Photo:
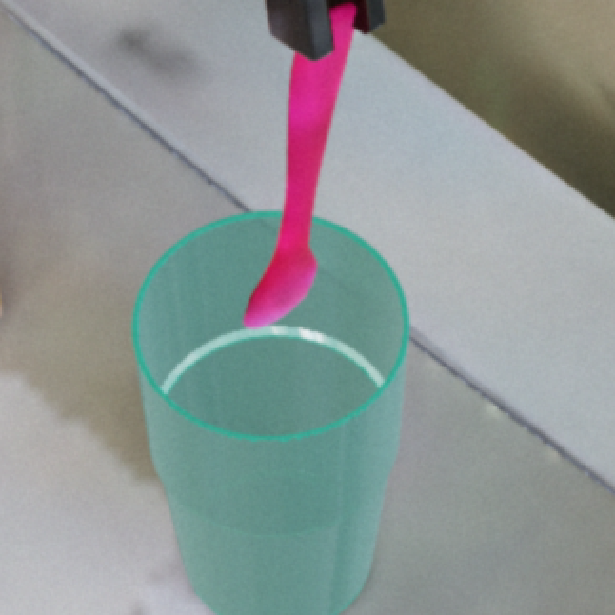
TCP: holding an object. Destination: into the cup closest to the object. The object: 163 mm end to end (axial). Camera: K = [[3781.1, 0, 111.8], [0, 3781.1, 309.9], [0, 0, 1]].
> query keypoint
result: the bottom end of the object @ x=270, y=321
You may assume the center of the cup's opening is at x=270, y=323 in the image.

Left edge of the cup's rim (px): x=137, y=328
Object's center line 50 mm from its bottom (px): x=287, y=235
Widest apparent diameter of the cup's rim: 266 px
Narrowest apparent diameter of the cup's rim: 219 px
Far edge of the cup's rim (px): x=266, y=214
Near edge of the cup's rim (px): x=274, y=435
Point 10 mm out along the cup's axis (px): x=269, y=305
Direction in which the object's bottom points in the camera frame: [-0.07, 0.52, 0.85]
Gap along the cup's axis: 1.0 mm
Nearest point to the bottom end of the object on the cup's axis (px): x=270, y=321
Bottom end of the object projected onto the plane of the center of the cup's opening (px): x=270, y=323
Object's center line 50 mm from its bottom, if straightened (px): x=266, y=228

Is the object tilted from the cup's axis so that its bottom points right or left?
Left

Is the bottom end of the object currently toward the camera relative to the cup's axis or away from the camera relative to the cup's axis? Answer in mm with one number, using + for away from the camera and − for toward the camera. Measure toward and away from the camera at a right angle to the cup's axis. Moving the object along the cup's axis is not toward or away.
0.0

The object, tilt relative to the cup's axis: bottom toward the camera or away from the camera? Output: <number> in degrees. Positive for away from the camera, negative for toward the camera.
2.8

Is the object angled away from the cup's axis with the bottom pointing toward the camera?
No
